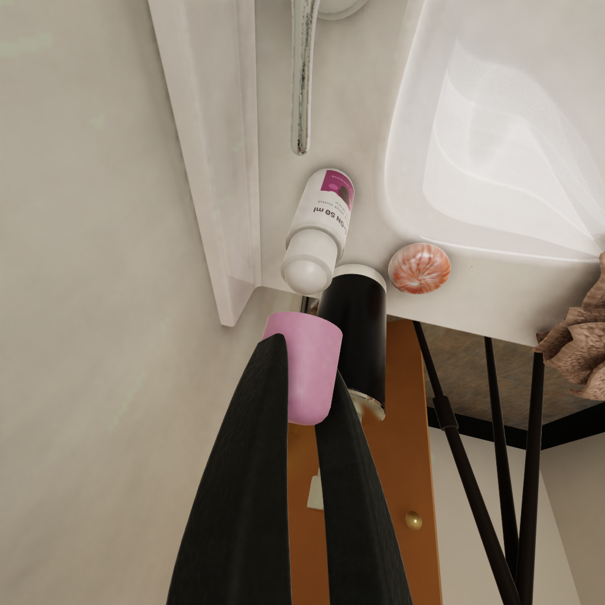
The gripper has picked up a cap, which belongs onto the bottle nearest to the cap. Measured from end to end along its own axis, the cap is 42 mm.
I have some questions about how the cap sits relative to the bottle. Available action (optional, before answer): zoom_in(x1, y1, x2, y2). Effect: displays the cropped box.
zoom_in(220, 270, 390, 440)
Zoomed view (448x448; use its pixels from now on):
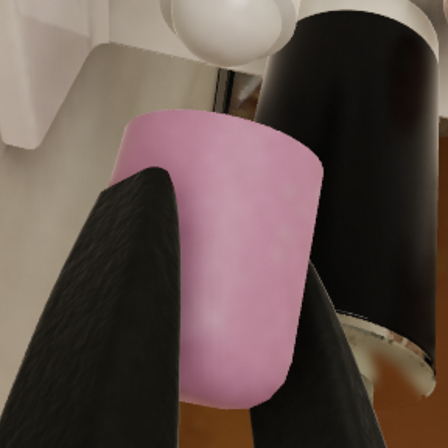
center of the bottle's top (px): (216, 50)
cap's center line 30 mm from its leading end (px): (185, 321)
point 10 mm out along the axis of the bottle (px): (206, 86)
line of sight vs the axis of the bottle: 47.9°
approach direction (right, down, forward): [0.20, -0.74, 0.64]

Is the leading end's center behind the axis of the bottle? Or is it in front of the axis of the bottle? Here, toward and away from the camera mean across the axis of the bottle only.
in front

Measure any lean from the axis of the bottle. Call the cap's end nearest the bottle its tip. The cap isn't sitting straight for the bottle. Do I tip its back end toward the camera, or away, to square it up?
Toward

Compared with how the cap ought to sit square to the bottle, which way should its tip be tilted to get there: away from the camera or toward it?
Away from the camera

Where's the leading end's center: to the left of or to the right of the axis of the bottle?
right
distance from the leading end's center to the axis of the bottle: 7 mm
